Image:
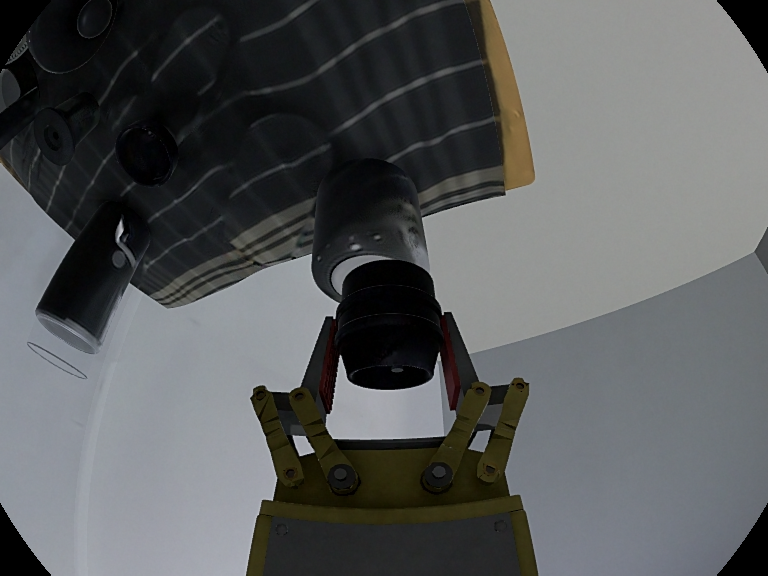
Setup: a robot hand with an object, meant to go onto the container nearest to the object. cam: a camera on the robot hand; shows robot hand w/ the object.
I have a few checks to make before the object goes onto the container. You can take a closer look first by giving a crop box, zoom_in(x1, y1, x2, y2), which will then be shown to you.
zoom_in(230, 170, 490, 430)
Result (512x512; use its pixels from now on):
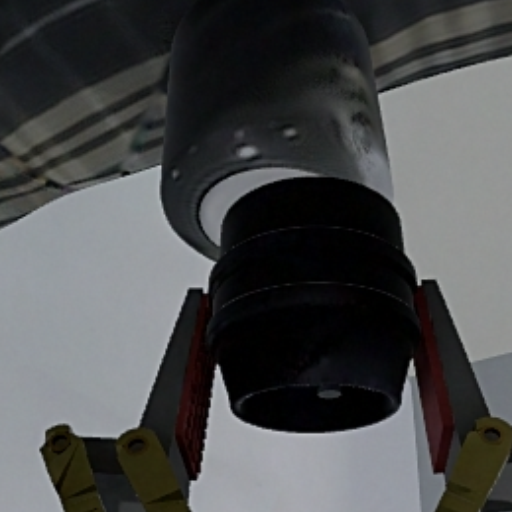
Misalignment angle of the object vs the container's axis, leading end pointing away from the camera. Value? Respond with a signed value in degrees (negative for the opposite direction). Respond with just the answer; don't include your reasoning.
-1
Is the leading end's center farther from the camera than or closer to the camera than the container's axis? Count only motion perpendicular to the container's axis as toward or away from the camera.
Farther
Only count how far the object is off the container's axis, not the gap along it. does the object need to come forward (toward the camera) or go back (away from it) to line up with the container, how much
forward, 4.9 mm
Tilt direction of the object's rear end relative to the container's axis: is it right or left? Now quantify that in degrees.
Right, 1°
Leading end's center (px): [311, 233]
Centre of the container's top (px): [276, 220]
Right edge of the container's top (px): [378, 221]
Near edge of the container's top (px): [274, 149]
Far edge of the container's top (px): [278, 275]
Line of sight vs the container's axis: 53°
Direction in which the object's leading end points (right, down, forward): [-0.01, -0.82, 0.57]
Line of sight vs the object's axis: 55°
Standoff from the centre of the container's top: 1.3 mm
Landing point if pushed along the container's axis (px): [311, 230]
